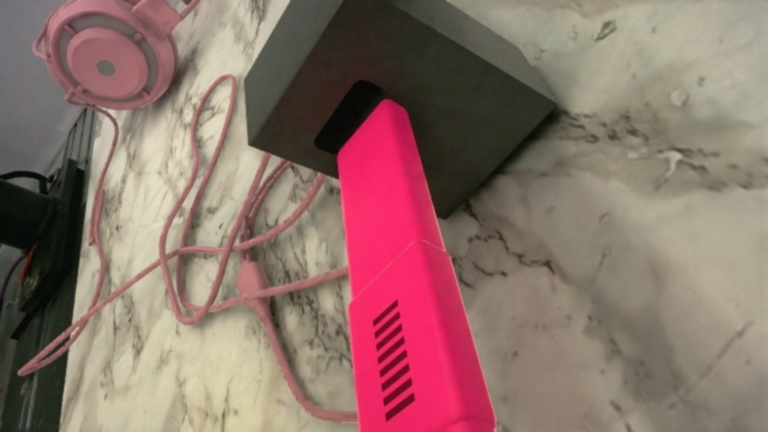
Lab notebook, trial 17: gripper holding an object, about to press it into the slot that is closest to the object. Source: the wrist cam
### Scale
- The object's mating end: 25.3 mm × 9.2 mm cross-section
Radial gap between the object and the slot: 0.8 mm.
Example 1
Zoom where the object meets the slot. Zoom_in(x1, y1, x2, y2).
zoom_in(200, 0, 590, 390)
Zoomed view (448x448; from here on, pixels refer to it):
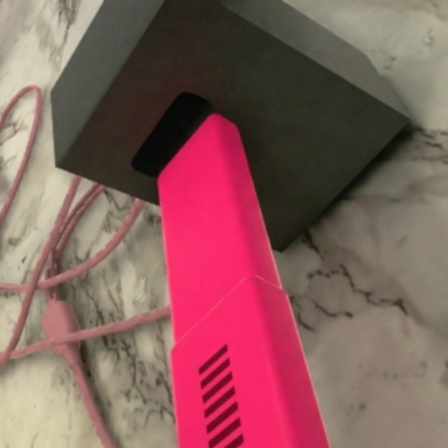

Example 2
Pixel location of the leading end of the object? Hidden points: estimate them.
[196, 150]

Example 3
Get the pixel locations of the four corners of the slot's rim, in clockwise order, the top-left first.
[182, 87], [218, 105], [161, 180], [126, 166]

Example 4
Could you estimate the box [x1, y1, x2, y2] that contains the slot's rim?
[126, 87, 218, 180]

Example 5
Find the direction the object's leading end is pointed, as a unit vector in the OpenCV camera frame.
[-0.12, -0.66, 0.74]

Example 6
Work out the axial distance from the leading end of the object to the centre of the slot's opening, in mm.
3.6

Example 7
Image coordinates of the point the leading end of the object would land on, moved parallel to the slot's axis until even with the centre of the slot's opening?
[193, 142]

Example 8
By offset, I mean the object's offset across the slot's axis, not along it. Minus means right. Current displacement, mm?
-5.1 mm

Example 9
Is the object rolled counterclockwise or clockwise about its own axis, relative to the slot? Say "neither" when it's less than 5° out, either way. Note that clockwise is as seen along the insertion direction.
neither

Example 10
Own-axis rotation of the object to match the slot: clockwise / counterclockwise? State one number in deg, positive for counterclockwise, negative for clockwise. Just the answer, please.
3.6

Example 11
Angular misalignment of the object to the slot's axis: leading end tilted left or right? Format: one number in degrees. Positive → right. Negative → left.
3.8

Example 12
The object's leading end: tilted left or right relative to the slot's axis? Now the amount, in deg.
3.8° right

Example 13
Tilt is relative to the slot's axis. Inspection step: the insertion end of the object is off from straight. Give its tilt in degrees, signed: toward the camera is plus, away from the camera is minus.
-4.8°

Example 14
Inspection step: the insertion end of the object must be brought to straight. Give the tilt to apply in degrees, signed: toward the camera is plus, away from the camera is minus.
4.8°

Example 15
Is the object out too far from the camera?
Yes
